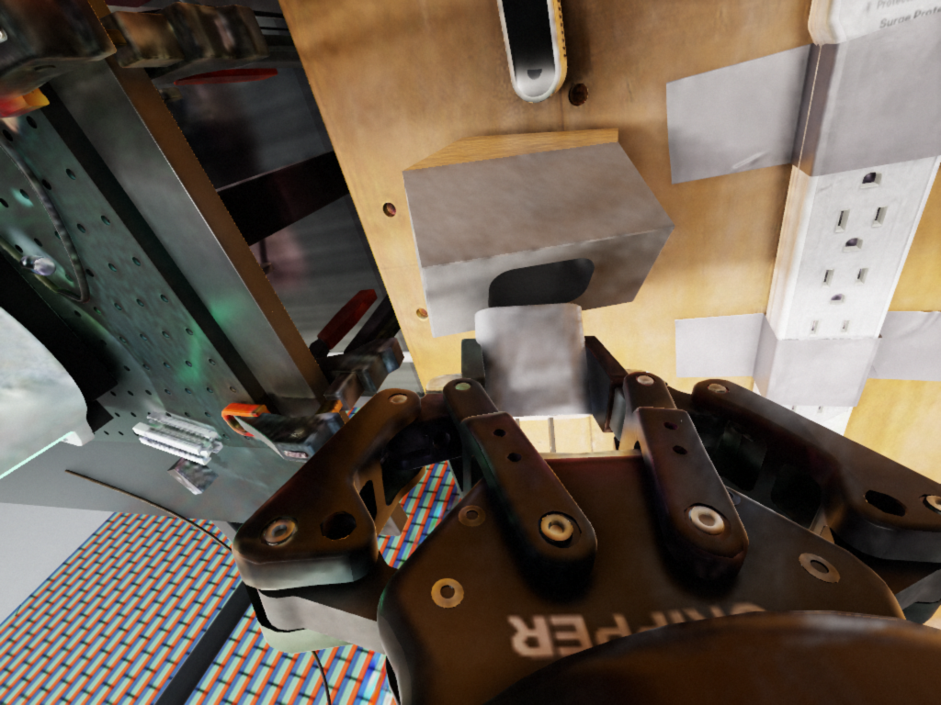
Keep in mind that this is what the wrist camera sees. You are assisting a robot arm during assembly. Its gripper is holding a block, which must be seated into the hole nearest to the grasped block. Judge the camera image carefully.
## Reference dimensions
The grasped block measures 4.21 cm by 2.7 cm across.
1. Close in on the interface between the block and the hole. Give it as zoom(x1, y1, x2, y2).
zoom(400, 230, 670, 500)
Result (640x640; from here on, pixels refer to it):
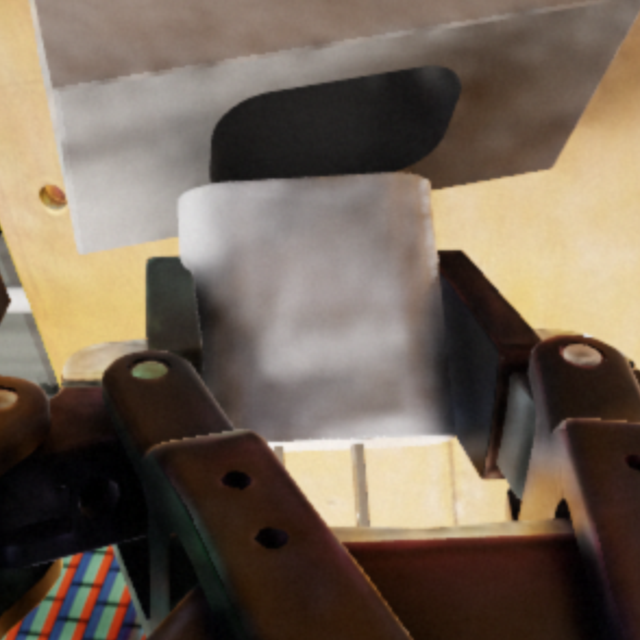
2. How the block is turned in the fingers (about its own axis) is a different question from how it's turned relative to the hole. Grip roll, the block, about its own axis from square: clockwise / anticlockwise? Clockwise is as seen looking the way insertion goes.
Anticlockwise
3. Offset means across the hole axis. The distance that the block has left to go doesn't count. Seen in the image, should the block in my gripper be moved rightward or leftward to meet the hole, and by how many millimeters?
Rightward, 9.0 mm
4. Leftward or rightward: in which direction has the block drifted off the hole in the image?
Leftward
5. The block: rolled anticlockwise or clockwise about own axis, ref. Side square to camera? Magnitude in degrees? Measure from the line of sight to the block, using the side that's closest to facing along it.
Clockwise, 4°
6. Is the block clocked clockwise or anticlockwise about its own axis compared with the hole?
Anticlockwise
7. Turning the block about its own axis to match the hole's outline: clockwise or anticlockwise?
Clockwise
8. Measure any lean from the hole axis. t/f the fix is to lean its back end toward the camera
true
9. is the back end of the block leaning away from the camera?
yes
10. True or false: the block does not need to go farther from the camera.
True
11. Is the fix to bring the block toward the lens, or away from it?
Toward the lens, 4.2 mm.
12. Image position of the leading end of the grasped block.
x=301, y=203
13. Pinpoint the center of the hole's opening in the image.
x=332, y=136
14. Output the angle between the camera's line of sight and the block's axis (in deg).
72°
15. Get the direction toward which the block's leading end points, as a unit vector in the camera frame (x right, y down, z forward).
[-0.03, -0.97, 0.22]
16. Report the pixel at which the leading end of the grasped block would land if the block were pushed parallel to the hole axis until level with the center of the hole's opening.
x=288, y=168
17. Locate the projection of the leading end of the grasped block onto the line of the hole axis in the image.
x=346, y=171
